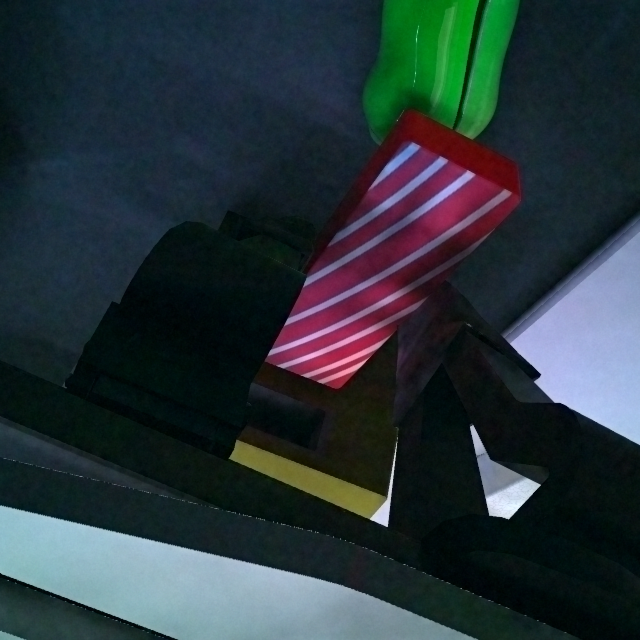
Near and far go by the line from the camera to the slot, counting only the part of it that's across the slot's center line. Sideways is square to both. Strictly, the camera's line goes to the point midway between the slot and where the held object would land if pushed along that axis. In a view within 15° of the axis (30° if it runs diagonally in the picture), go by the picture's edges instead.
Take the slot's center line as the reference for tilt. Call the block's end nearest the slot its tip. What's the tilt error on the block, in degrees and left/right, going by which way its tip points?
8° left

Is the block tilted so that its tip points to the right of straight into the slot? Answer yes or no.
no

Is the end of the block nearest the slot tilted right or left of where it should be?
left

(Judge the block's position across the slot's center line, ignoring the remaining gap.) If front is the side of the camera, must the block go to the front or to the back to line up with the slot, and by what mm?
To the front, 9.8 mm.

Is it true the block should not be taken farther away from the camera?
Yes

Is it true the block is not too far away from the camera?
No

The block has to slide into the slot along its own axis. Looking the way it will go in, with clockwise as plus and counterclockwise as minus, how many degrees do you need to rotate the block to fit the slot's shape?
+6°

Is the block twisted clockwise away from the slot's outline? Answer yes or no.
No

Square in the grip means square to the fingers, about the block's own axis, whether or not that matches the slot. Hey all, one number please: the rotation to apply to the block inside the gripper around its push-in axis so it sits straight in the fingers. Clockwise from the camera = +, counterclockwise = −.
6°

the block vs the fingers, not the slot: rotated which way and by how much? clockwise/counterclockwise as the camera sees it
counterclockwise, 6°
